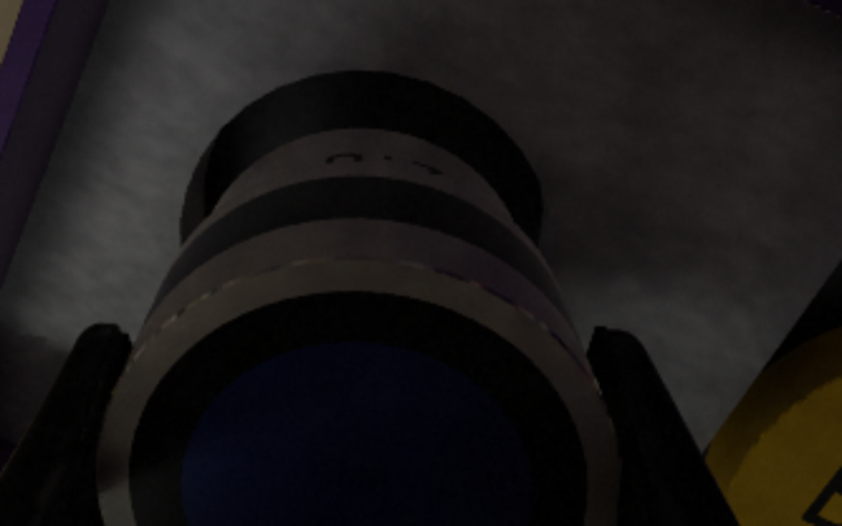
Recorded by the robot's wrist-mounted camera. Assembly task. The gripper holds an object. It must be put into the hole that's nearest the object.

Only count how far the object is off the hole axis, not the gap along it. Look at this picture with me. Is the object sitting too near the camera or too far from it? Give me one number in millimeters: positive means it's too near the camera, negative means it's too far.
-2.6 mm

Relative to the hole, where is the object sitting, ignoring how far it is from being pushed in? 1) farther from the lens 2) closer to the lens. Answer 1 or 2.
1

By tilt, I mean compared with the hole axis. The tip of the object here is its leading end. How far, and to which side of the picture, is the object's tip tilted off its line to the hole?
4° to the left

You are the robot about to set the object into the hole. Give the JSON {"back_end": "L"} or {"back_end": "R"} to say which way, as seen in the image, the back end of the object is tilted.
{"back_end": "R"}

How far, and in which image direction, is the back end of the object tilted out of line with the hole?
4° to the right
